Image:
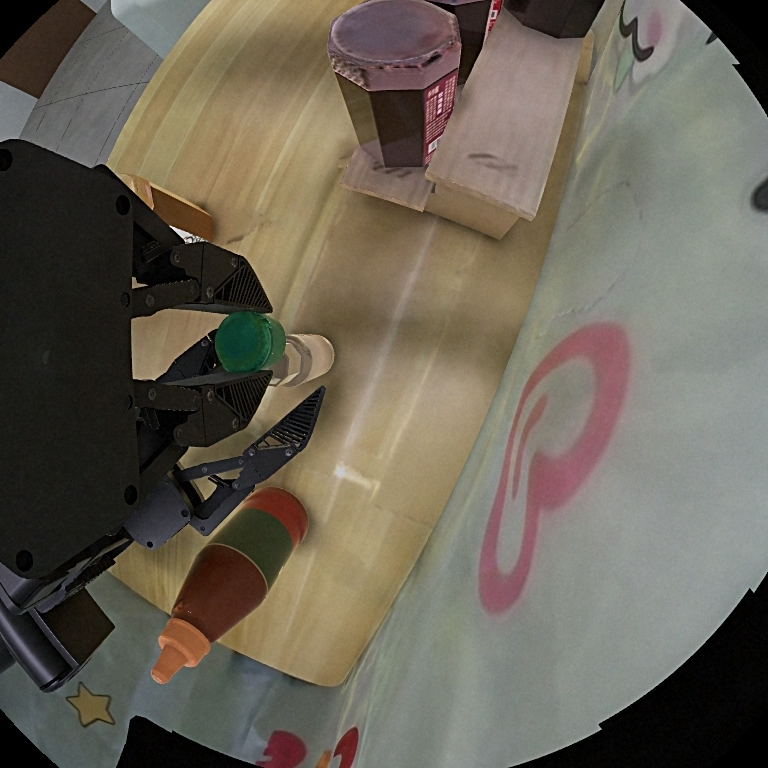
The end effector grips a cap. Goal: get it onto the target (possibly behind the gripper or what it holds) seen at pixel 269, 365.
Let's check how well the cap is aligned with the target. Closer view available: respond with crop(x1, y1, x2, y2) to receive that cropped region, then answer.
crop(160, 250, 320, 410)
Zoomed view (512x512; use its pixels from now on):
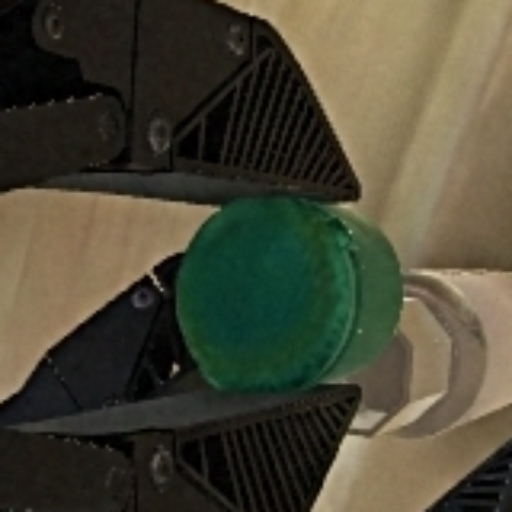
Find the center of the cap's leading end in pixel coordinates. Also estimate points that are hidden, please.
[323, 293]
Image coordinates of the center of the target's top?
[349, 368]
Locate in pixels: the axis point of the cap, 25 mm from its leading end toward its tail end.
[259, 295]
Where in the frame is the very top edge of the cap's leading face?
[315, 205]
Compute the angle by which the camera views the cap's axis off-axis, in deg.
26.1 degrees
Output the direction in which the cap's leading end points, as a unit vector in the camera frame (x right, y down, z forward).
[0.10, -0.13, 0.99]
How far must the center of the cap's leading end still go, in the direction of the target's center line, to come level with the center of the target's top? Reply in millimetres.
5.4 mm
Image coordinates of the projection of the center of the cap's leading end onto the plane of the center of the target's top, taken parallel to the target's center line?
[335, 292]
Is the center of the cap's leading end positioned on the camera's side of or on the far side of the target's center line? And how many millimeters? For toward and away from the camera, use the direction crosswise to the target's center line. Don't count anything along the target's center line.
Far side, 0.9 mm
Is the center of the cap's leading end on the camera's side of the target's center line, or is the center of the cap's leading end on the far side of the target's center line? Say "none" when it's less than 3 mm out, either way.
none
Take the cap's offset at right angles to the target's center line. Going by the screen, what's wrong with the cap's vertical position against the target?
It's high
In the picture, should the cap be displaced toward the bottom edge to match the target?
Yes
